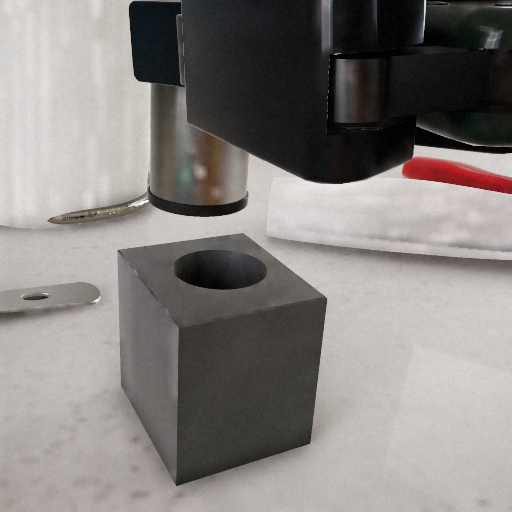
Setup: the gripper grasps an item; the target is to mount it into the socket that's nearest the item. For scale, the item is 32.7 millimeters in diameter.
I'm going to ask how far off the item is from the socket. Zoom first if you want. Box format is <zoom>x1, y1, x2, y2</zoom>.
<zoom>70, 80, 340, 350</zoom>
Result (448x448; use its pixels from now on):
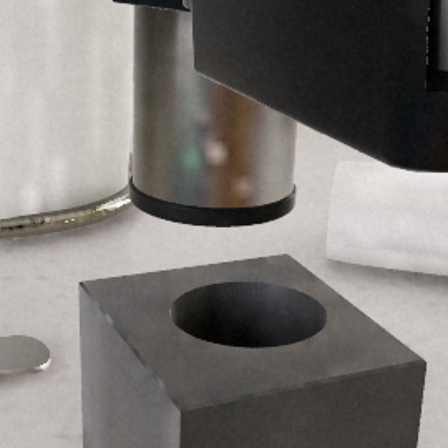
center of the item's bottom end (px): (212, 199)
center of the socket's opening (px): (249, 312)
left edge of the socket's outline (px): (169, 309)
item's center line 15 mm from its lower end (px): (215, 125)
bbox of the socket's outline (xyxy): [170, 281, 327, 347]
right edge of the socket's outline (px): (327, 315)
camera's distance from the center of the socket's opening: 22.7 cm
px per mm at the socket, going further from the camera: 2.0
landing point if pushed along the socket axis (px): (209, 323)
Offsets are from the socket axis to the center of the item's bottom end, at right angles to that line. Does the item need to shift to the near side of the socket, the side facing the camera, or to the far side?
far
